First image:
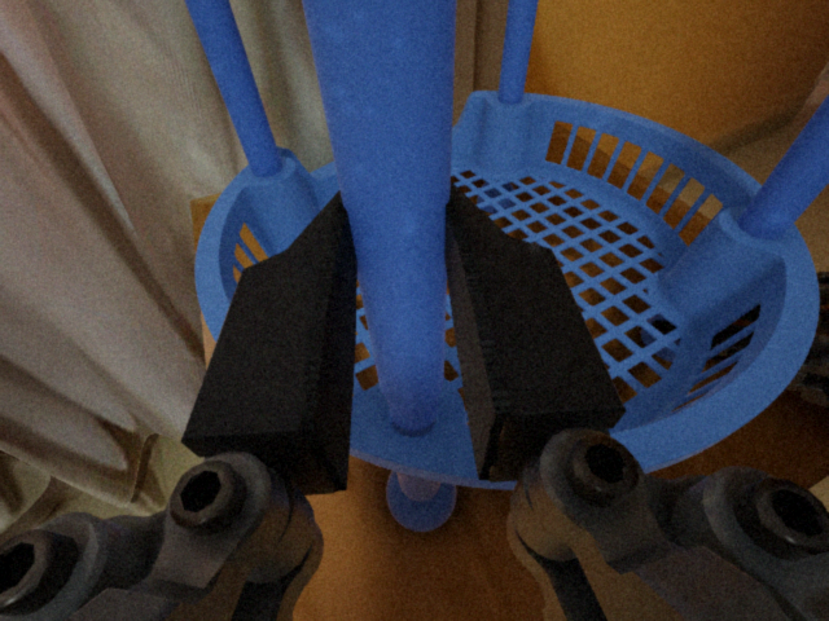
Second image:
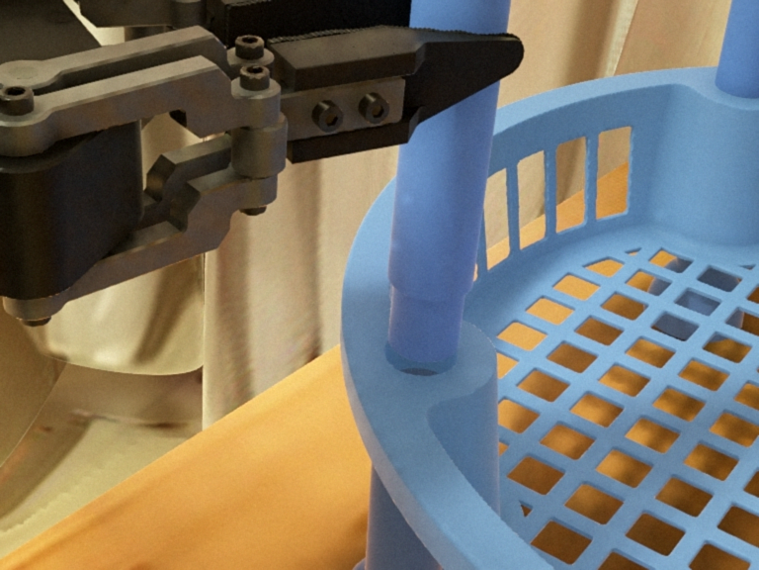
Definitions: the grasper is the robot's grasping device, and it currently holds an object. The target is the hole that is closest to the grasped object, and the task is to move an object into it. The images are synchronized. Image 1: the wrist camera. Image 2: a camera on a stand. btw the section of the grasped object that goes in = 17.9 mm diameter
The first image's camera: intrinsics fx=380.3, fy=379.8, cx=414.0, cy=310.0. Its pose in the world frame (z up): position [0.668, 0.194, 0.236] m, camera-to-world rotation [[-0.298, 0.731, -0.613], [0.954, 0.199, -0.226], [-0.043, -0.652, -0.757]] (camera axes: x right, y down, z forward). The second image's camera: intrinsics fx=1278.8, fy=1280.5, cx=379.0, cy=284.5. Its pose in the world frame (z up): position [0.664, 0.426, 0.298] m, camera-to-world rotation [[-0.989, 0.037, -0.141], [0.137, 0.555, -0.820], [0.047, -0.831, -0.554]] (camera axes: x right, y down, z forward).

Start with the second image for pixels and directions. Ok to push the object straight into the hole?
Yes. It's lined up and straight, so guide it straight in.

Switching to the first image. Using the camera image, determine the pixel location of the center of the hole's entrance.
(413, 412)

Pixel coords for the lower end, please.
(413, 408)

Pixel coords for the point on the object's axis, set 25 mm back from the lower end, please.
(410, 371)

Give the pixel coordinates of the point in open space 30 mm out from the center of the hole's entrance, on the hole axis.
(408, 370)

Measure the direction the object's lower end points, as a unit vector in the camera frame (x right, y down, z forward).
[0.04, 0.67, 0.74]

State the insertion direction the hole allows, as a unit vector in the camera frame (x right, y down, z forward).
[0.04, 0.65, 0.76]

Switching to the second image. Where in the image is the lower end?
(423, 343)

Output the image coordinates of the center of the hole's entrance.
(421, 352)

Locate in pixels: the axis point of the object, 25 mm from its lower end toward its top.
(432, 260)

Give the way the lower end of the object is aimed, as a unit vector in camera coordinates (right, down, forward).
[-0.07, 0.83, 0.55]

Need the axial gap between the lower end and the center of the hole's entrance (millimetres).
3.1 mm

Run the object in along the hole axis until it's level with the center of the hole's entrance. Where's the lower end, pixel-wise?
(422, 353)

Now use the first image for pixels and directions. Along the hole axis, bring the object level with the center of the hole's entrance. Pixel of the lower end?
(414, 412)

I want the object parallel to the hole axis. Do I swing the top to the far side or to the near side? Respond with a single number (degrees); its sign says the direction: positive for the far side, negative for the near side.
-1

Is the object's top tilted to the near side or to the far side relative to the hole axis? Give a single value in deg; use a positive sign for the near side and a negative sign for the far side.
-1
